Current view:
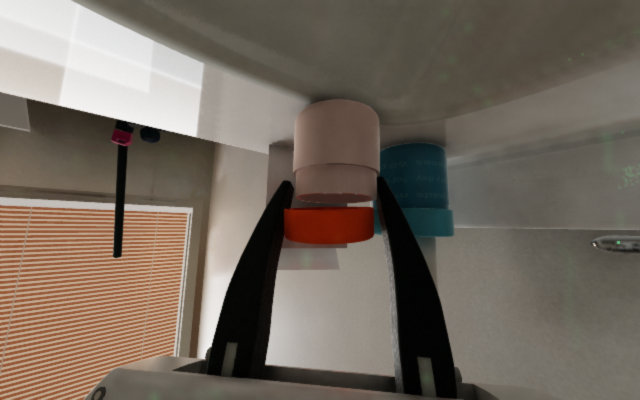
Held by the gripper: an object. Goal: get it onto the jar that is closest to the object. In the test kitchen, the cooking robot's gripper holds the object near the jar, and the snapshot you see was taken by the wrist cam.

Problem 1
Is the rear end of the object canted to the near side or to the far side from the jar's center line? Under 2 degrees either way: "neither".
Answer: far side
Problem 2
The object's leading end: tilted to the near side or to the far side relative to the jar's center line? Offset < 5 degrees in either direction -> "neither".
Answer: near side
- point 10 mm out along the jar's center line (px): [335, 214]
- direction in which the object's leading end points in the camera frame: [-0.02, -1.00, 0.00]
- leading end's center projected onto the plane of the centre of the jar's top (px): [328, 198]
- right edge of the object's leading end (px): [372, 207]
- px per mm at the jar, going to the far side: 0.2
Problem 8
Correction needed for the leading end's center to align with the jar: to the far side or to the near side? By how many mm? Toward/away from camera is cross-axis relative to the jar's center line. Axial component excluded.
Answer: Hard to tell from this view: probably between 11 mm to the near side and 9 mm to the far side. I'd look again from closer, or from another side.
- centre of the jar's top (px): [335, 199]
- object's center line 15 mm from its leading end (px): [328, 231]
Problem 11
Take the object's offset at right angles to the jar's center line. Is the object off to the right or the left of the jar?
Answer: It's off to the left.
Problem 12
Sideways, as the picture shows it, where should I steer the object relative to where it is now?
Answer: Further right
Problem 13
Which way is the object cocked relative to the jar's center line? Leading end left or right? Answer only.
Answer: left
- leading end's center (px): [328, 208]
